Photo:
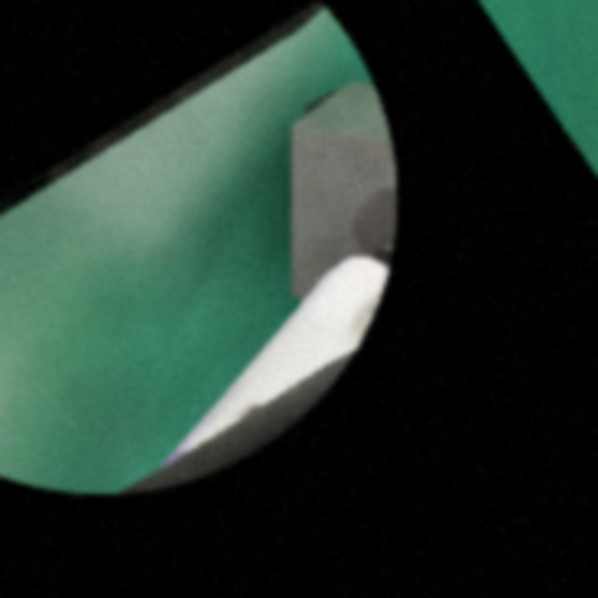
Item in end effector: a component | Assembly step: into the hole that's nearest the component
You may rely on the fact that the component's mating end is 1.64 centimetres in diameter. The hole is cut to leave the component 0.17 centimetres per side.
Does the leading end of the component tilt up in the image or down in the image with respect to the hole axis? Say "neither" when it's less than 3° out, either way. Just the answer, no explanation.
neither
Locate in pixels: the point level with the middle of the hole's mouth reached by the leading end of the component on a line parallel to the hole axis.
(393, 249)
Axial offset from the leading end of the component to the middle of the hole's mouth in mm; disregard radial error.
1 mm
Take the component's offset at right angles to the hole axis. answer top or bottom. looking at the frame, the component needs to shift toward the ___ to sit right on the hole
top
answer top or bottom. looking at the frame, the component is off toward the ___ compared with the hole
bottom
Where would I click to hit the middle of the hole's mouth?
(395, 230)
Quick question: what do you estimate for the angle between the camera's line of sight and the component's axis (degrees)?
30°
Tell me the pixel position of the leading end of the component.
(391, 251)
